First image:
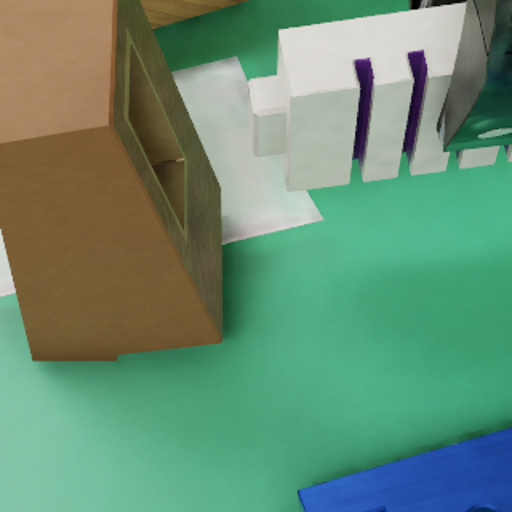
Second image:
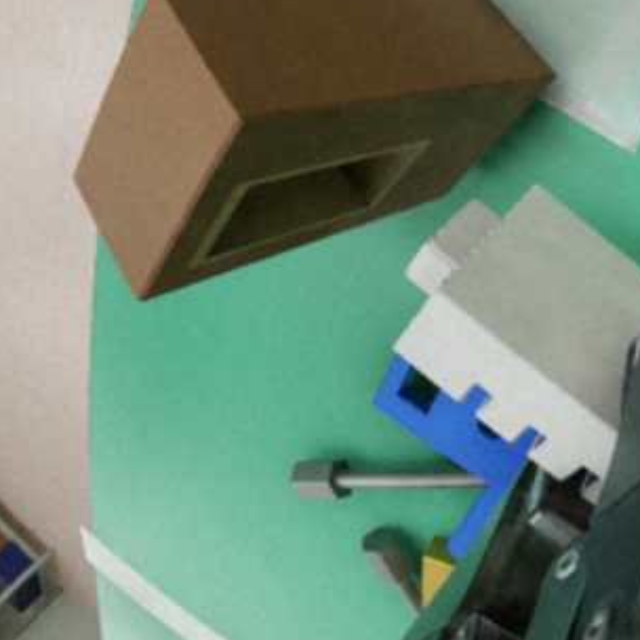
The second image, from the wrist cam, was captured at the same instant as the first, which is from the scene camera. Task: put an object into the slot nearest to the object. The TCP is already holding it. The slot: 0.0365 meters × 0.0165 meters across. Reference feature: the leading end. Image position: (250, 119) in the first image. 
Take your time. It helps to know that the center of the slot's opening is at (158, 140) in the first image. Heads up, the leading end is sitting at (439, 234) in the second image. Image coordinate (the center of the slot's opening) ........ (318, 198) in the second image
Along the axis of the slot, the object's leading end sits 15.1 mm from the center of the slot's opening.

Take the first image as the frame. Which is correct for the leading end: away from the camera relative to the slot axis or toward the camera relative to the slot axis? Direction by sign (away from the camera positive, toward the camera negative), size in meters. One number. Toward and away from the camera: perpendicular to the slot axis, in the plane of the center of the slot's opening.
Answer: 0.0113
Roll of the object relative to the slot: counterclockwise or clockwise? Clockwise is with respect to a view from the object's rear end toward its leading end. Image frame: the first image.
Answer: Counterclockwise
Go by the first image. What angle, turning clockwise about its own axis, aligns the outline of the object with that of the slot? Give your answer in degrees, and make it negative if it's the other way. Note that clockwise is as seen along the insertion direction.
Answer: 5.3
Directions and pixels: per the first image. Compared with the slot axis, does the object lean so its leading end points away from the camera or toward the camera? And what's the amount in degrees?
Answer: Toward, 13.4°
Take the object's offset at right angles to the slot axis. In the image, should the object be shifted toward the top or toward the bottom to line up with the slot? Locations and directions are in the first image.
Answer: Toward the bottom
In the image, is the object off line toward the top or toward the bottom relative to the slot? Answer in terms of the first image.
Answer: Toward the top
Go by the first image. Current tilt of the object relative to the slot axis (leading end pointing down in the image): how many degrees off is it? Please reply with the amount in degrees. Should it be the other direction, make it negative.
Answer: -1.1
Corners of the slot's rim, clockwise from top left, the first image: (130, 41), (184, 158), (184, 231), (128, 118)
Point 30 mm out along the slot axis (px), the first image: (327, 113)
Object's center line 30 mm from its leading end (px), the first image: (417, 95)
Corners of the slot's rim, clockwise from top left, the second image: (249, 186), (420, 145), (368, 206), (203, 260)
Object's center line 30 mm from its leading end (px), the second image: (598, 362)
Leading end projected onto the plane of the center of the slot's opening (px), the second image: (380, 156)
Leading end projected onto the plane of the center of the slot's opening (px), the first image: (171, 132)
